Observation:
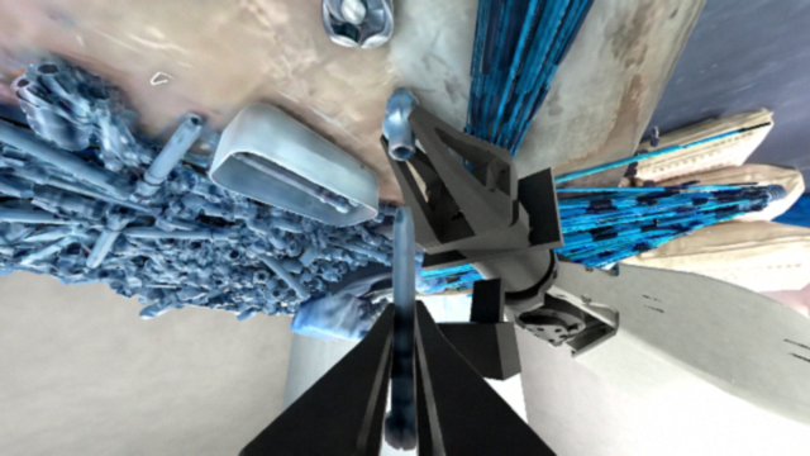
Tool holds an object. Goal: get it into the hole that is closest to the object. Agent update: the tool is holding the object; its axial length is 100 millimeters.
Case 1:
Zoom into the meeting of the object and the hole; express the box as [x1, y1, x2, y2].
[340, 110, 510, 280]
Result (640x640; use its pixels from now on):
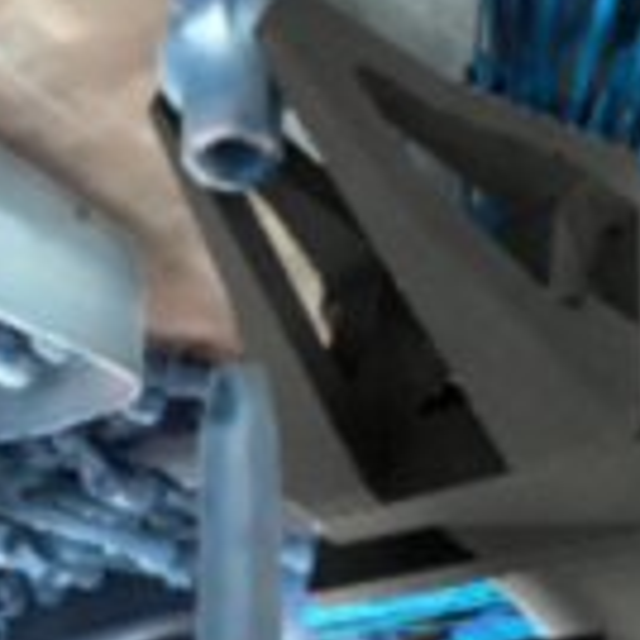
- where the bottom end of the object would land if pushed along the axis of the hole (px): [235, 159]
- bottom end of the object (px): [238, 370]
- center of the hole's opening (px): [233, 161]
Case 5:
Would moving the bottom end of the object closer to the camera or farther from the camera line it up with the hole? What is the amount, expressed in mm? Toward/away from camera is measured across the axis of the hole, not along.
0.4 mm farther
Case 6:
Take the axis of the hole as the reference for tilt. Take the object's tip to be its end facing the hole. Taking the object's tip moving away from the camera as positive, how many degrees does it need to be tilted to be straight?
8°
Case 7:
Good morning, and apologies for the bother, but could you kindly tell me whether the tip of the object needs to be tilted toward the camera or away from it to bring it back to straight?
Away
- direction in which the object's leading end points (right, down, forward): [-0.01, -0.98, 0.22]
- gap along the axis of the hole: 34.3 mm
